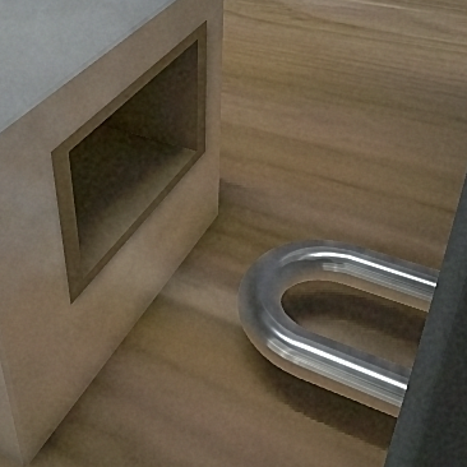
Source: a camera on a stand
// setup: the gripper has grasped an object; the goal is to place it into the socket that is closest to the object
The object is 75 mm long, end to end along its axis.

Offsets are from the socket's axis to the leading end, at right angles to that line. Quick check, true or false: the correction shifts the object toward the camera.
True
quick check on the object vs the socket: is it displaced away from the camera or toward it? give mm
away from the camera, 20.8 mm
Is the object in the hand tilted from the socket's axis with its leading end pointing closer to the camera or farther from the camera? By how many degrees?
0°
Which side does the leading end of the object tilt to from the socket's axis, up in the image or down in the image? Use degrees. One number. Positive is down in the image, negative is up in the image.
1
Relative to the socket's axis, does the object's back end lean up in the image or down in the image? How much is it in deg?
1° up
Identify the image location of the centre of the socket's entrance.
(143, 151)
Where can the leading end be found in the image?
(244, 277)
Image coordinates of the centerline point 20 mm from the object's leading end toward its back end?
(347, 313)
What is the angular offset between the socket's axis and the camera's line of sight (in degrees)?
65
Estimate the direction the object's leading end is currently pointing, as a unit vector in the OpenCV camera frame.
[-0.84, -0.24, 0.48]
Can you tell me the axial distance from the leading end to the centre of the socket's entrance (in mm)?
18.9
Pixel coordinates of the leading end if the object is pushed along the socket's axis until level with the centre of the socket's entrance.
(158, 246)
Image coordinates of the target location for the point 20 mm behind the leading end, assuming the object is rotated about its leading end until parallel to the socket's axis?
(347, 314)
